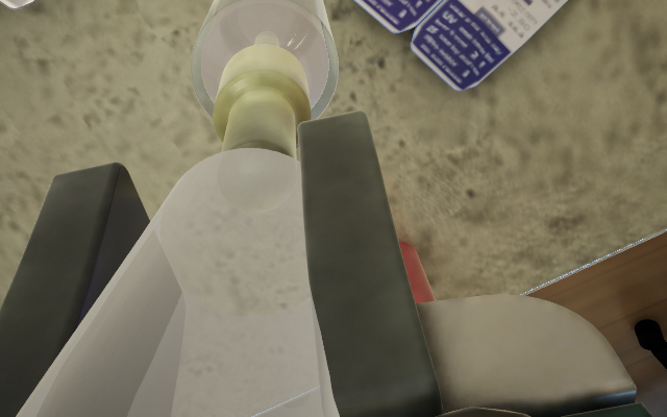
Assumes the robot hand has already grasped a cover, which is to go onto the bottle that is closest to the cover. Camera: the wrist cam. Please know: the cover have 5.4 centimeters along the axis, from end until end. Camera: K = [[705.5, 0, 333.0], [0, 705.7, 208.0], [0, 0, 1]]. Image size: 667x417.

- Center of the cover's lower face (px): [251, 235]
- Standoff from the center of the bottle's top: 23.6 mm
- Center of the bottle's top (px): [256, 179]
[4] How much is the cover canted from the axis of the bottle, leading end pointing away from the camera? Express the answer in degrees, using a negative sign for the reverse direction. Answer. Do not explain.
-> 8
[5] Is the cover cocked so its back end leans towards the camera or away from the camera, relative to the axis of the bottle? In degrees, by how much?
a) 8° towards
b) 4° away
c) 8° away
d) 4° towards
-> a
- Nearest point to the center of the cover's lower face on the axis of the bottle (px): [252, 263]
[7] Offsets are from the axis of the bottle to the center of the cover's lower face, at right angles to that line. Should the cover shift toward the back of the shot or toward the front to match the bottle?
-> Toward the back
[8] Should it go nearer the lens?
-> No
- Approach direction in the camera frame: [-0.07, -0.46, 0.89]
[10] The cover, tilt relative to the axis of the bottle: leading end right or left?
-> Right
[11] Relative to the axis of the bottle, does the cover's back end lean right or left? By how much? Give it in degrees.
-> 4° left
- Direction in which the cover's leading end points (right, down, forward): [-0.01, -0.33, 0.95]
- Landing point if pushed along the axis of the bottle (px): [256, 156]
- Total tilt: 9°
